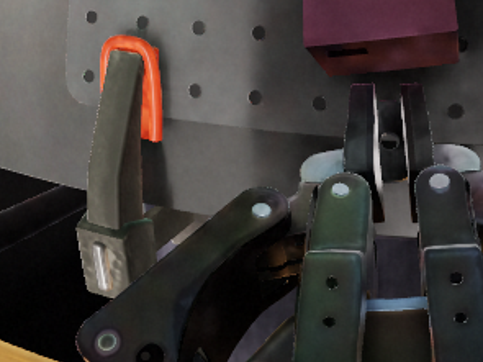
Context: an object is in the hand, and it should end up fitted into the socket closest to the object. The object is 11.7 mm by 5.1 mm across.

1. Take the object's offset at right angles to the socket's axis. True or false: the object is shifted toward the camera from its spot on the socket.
False

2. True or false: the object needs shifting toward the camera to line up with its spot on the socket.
True

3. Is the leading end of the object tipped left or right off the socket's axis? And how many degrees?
0°

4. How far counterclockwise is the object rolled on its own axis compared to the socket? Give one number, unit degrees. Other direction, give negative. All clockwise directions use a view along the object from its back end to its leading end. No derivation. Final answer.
-17

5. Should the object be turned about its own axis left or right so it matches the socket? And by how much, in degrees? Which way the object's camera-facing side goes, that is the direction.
17° left

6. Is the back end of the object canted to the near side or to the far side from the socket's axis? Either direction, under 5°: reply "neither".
neither

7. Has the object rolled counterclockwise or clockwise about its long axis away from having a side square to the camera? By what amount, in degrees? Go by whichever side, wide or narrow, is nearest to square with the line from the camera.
11° clockwise

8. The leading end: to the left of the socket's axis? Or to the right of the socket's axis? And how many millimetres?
11 mm right

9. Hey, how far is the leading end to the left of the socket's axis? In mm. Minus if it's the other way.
-11
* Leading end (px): (385, 101)
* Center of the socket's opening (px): (346, 52)
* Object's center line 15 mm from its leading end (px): (389, 148)

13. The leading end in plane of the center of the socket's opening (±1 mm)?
No
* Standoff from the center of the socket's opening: 16 mm
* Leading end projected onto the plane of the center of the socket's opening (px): (381, 54)
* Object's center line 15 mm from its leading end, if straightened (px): (389, 149)
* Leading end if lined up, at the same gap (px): (349, 101)
